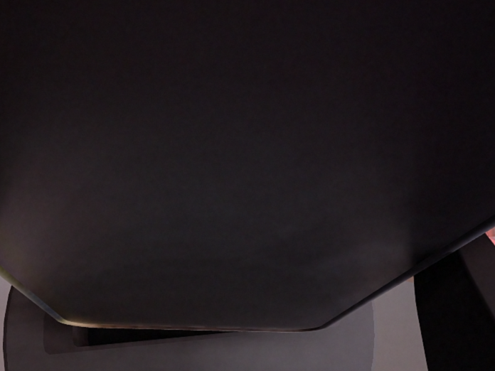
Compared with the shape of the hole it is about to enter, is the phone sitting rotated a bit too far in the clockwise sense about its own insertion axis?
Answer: Yes

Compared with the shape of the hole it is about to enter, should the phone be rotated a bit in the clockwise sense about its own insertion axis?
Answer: No

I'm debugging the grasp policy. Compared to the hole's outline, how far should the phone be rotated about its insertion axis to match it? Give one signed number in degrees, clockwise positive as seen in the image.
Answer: -7°

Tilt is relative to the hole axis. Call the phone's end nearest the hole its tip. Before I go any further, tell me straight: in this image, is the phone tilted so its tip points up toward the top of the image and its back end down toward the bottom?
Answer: No

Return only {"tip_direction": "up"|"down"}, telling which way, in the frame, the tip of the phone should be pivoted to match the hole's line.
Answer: {"tip_direction": "up"}

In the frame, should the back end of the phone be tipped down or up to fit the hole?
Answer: down
